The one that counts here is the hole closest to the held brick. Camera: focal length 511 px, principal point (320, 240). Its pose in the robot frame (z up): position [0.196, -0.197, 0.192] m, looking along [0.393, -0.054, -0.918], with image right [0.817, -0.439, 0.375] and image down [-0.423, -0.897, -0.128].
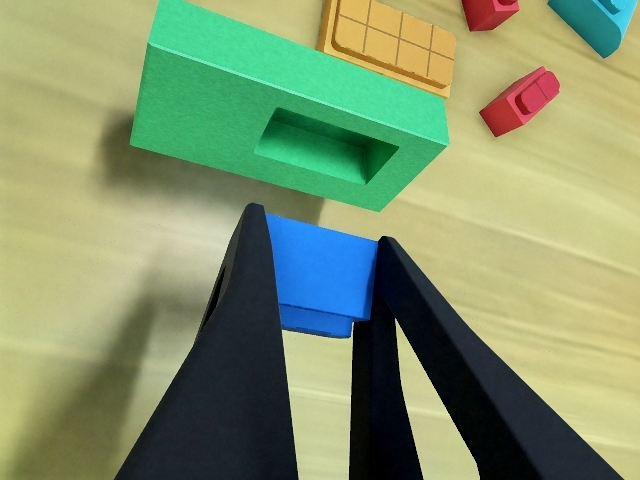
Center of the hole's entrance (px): (325, 150)
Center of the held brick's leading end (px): (309, 233)
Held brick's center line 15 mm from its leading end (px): (301, 293)
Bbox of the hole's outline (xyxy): [252, 106, 400, 185]
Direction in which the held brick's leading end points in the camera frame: [0.13, -0.96, 0.26]
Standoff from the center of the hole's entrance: 29.2 mm
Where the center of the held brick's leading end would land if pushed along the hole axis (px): (313, 141)
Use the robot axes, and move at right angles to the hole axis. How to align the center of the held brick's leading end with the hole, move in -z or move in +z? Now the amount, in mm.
1.6 mm -z
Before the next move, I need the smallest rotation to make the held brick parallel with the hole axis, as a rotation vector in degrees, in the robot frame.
[-12, 10, 0]
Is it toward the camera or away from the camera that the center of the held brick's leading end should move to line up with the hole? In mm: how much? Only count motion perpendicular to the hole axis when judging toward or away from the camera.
3.4 mm away
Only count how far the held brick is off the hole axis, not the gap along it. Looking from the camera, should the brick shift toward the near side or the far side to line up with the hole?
Far side
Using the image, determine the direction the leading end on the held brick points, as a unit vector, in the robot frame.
[0.61, 0.79, -0.06]
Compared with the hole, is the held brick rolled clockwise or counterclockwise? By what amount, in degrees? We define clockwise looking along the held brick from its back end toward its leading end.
1 degree clockwise
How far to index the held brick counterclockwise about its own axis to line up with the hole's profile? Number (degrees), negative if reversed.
+1
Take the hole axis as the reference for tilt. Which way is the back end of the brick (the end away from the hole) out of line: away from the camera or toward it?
Away from the camera
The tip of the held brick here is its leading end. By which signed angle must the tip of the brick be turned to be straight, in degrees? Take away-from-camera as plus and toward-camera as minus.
+15°
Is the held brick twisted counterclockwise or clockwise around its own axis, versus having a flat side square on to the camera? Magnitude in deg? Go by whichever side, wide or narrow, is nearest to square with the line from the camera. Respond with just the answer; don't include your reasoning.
20 degrees clockwise
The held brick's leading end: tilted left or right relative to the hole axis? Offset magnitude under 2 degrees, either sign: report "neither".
Right
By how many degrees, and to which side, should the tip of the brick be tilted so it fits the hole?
6° to the left
